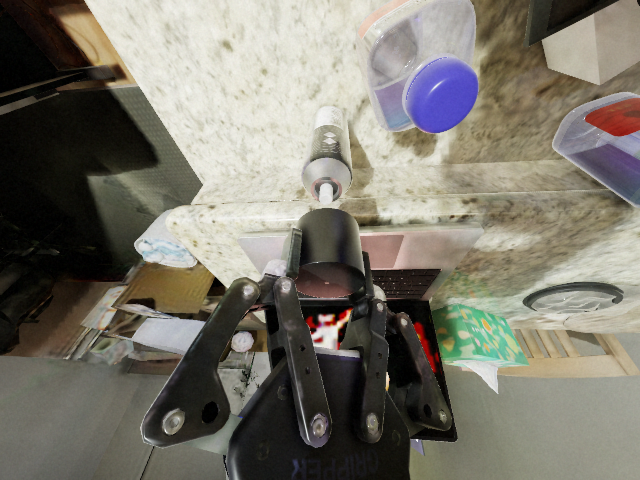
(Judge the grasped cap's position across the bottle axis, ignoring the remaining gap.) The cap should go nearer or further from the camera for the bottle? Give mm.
Nearer, 7 mm.
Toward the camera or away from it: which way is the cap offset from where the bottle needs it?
Away
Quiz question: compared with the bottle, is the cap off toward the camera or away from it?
Away from it
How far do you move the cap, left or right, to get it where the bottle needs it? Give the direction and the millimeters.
2 mm left
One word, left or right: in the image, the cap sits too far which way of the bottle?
right
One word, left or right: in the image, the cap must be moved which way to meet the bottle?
left
